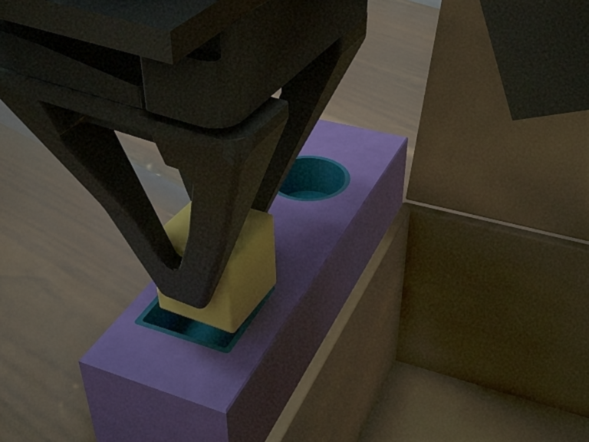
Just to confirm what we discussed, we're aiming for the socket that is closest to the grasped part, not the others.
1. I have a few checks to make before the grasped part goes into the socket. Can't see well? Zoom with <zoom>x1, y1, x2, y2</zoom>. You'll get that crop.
<zoom>60, 190, 310, 440</zoom>
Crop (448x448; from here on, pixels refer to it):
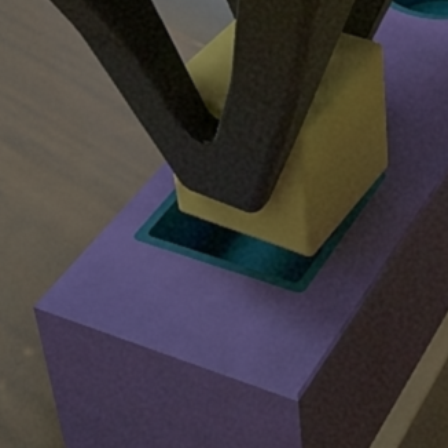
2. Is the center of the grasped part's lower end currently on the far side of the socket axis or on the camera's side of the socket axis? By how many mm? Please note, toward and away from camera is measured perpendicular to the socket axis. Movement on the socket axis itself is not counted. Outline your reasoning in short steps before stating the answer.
Leading end at (285, 189), socket at (263, 205)
Gap along the axis ≈ 3.6 mm
Pushed straight in, it lands at (286, 205)
Its miss has a component of 2.3 px towards the camera
Scale that way ≈ 3.96 px/mm
Offset = 2.3 / 3.96 = 0.6 mm
Answer: Camera's side, 0.6 mm
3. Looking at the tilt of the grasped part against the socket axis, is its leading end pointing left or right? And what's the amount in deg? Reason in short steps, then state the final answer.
Leading end at (285, 189)
10 mm back along its center line: (280, 141)
If it were straight, that would be at (281, 142)
The difference has a component of 1.0 px left
At about 6.17 px/mm, that's 1.0 / 6.17 = 0.2 mm
Its top leans asin(0.2 / 10) = 1° that way, so its leading end points right
Answer: Right, 1 deg
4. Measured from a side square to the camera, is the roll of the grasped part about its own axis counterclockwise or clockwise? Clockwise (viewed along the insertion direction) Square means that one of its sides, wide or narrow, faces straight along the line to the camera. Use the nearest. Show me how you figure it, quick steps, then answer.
Across its leading end, its midline runs from (221, 167) to (352, 211)
Square to the camera, that would run from (208, 197) to (362, 180)
So it's rolled about 36° clockwise
Answer: Clockwise
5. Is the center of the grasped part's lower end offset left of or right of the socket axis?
Right
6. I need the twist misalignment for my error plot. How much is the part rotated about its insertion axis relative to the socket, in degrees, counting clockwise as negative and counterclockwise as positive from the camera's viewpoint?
-4°
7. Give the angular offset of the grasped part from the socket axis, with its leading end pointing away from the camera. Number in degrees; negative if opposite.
-1
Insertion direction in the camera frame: [0.00, 0.81, 0.58]
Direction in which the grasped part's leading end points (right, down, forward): [0.02, 0.82, 0.57]
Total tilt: 1 deg
